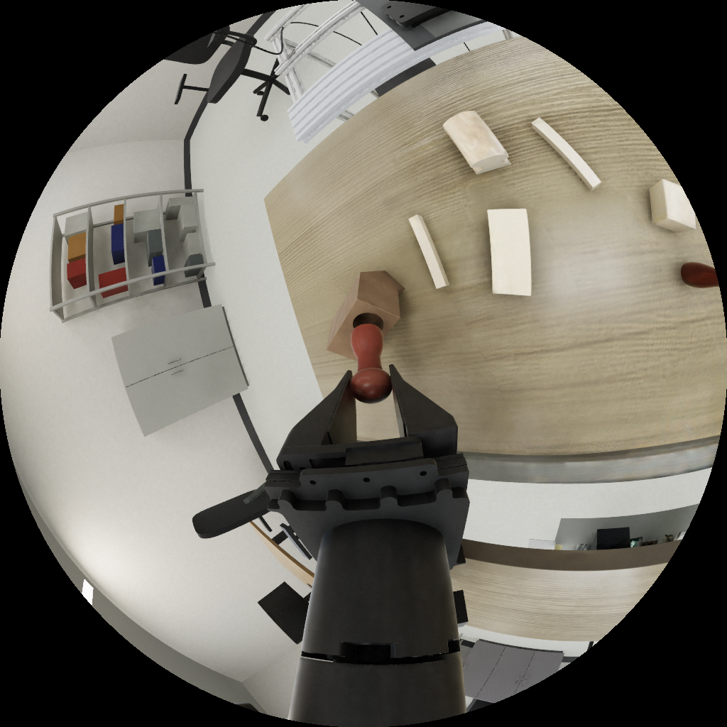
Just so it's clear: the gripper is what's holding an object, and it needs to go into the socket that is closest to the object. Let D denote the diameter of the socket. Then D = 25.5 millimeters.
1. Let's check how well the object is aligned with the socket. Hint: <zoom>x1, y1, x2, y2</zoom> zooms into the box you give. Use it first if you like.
<zoom>290, 280, 460, 450</zoom>
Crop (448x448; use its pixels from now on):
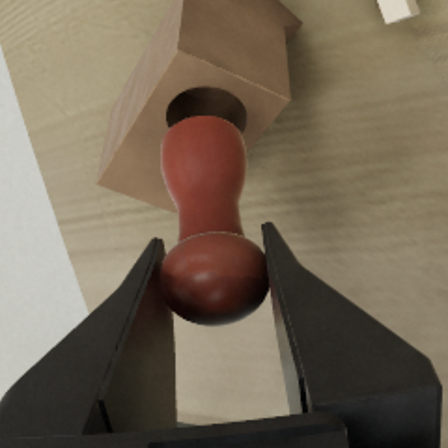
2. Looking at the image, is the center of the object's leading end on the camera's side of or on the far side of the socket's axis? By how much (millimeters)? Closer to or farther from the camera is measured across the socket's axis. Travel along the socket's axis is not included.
Camera's side, 3.6 mm
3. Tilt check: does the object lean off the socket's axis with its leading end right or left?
Left
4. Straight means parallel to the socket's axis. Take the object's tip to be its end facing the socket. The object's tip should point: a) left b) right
b
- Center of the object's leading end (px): (202, 145)
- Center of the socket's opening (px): (206, 118)
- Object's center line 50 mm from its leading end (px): (215, 289)
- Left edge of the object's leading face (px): (160, 145)
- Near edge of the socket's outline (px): (208, 86)
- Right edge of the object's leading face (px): (243, 144)
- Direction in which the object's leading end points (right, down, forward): [-0.06, -0.77, 0.63]
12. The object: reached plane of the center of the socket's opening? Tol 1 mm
No
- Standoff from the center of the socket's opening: 15.9 mm
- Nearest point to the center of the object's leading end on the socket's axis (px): (204, 154)
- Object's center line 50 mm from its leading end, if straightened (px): (193, 288)
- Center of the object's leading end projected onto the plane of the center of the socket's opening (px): (204, 109)
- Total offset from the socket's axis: 3.7 mm
